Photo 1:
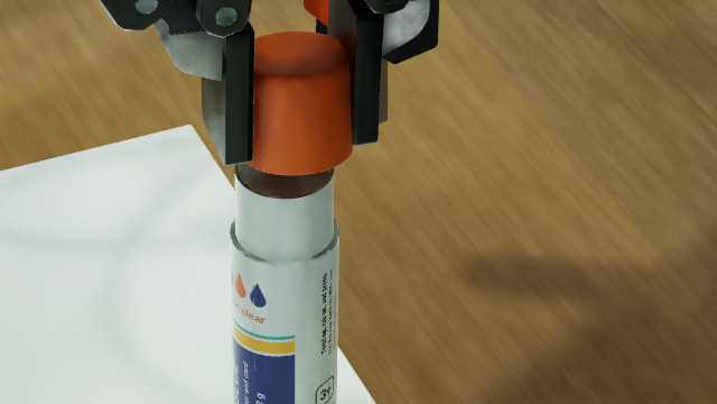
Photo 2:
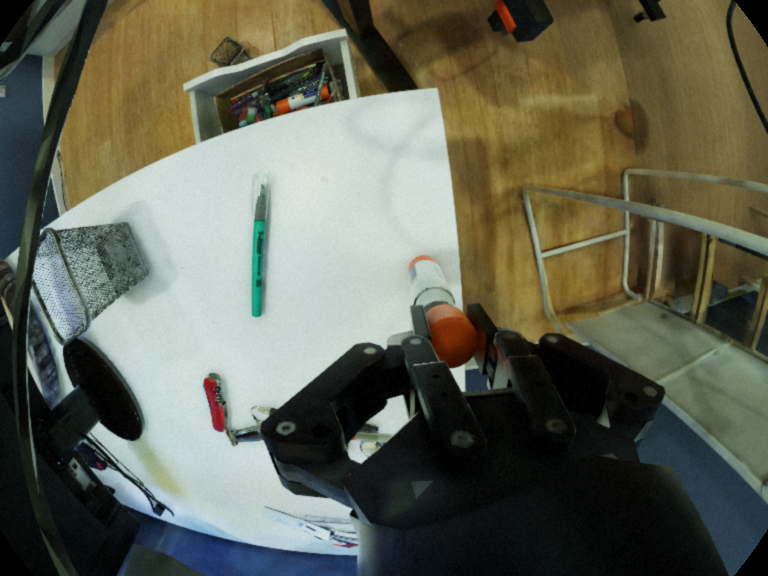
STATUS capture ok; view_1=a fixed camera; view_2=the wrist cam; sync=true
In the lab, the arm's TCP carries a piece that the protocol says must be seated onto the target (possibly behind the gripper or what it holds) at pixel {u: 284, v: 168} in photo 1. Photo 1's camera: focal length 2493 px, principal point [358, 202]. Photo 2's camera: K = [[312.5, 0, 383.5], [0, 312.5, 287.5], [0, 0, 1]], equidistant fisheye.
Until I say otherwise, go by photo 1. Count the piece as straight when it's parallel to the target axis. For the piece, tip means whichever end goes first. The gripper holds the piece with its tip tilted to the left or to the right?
The tip is tilted to the right.
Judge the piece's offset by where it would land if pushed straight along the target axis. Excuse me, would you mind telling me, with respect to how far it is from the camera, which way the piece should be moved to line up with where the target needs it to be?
Farther from the camera
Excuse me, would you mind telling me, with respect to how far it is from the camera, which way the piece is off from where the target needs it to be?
Too near the camera
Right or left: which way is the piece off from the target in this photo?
It's off to the right.
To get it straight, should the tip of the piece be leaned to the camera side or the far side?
Lean it 9° to the far side.
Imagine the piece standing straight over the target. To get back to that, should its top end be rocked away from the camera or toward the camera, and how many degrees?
Toward the camera, 9 degrees.
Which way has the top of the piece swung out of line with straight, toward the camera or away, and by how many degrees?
Away from the camera, 9°
